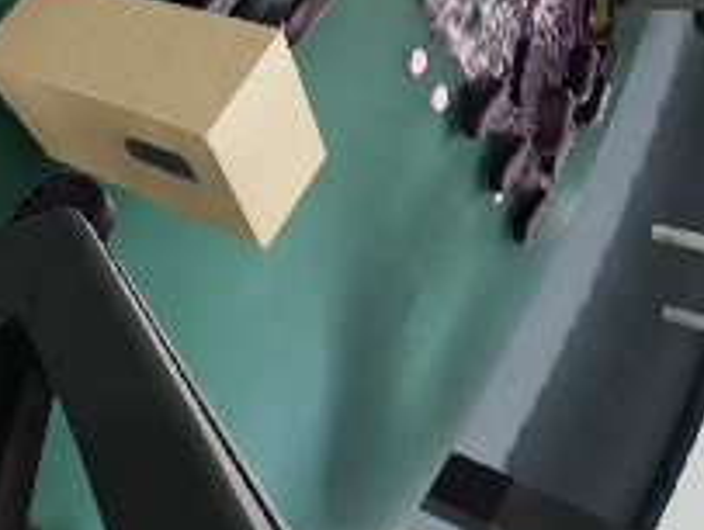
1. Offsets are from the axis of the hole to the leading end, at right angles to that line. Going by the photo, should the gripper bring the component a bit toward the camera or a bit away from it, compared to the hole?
A bit away from the camera, 3 mm.
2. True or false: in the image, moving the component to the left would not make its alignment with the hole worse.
False
